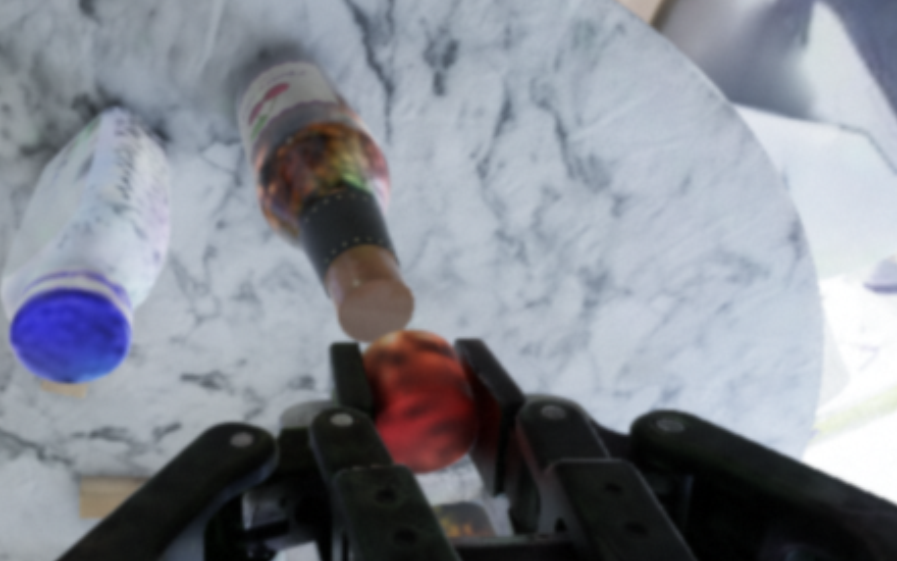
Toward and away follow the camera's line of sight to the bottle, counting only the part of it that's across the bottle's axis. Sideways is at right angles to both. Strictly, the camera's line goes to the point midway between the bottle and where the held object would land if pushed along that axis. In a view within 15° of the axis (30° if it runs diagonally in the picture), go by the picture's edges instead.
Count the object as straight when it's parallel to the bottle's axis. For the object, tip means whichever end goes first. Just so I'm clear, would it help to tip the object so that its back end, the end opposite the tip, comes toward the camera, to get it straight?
No

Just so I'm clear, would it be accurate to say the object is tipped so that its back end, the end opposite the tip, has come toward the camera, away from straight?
Yes

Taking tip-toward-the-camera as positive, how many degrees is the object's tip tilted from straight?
-5 degrees

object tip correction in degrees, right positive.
-4
